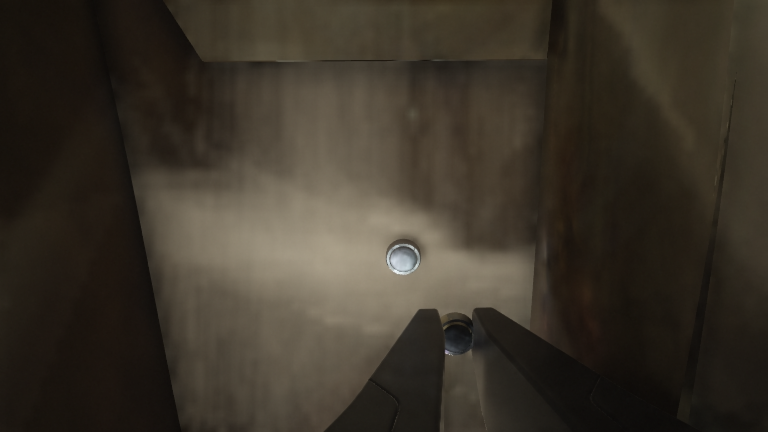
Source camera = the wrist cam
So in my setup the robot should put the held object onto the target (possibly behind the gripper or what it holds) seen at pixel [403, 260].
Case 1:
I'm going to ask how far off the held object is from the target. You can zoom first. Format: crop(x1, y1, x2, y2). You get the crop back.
crop(330, 180, 550, 400)
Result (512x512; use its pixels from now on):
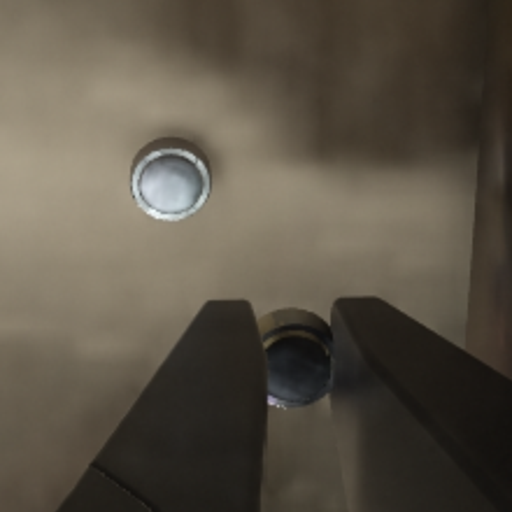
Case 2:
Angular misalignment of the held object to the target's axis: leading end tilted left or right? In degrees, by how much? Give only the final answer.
Left, 2°
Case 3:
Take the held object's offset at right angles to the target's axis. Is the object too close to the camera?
No.
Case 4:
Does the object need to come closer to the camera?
Yes.
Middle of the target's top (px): [170, 186]
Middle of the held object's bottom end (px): [288, 350]
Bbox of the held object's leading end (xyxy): [240, 305, 337, 393]
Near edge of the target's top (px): [166, 149]
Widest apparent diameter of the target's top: 81 px
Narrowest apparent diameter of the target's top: 74 px
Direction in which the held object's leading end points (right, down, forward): [0.01, -0.26, 0.97]
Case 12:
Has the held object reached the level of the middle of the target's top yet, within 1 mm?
No
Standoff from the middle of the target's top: 20.5 mm
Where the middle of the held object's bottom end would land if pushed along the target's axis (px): [270, 247]
